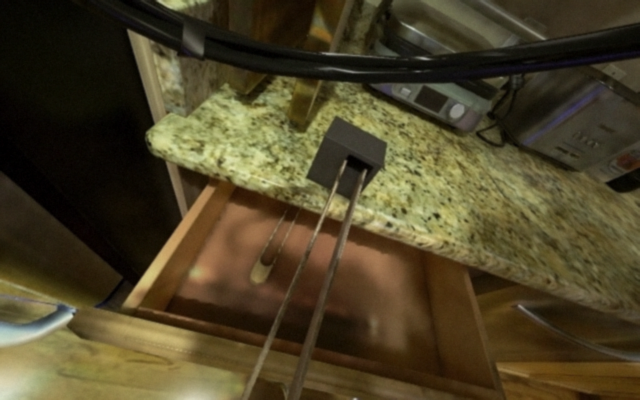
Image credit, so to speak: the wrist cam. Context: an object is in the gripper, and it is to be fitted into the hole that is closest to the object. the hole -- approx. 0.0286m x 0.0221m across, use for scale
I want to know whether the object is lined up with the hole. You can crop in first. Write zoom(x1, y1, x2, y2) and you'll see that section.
zoom(310, 110, 430, 230)
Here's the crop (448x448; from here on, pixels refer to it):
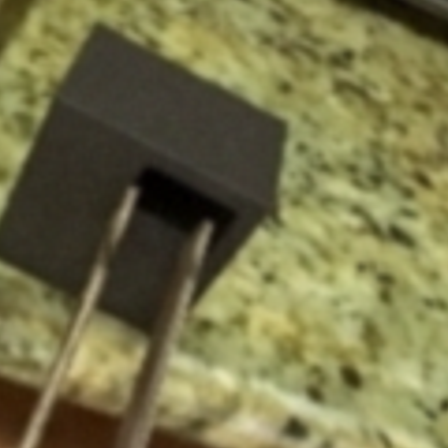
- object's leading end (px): (159, 225)
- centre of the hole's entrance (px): (173, 217)
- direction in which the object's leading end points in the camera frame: [0.32, -0.69, 0.65]

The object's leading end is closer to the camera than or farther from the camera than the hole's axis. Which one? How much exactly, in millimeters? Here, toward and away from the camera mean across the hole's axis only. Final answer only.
2 mm farther

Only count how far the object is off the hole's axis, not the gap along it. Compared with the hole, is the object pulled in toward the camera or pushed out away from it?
Pushed out

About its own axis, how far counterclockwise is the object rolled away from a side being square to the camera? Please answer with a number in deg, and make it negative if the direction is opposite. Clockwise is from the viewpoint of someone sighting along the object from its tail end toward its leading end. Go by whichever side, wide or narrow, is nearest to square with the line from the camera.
-7.6

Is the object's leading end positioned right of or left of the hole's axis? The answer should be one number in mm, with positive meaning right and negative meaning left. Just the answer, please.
-3
